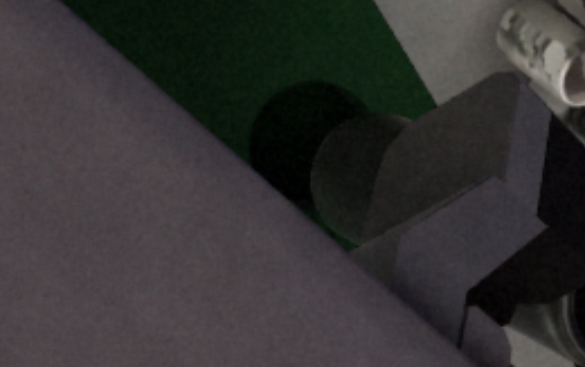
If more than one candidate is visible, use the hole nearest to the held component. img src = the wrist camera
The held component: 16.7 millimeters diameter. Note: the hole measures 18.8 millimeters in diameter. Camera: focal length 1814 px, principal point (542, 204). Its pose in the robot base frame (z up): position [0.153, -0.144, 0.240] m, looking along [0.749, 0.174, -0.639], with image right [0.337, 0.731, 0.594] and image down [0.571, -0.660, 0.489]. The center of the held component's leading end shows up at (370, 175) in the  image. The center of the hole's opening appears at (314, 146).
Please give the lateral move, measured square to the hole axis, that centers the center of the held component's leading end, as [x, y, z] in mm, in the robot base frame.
[-0.2, 0.6, -0.1]
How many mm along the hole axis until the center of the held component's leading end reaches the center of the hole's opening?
Hard to tell when looking along the axis: probably 29 to 56 mm. A look from the side would help.
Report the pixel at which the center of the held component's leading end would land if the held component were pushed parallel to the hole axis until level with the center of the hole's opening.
(312, 149)
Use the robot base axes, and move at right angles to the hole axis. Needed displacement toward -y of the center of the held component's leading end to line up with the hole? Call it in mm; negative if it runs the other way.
-0.6
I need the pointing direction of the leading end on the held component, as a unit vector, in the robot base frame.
[0.36, -0.08, -0.93]
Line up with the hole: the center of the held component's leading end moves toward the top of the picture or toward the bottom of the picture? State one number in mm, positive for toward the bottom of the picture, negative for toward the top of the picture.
-0.5
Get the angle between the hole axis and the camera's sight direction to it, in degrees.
14 degrees
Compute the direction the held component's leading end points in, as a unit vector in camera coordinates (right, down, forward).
[-0.49, -0.20, 0.85]
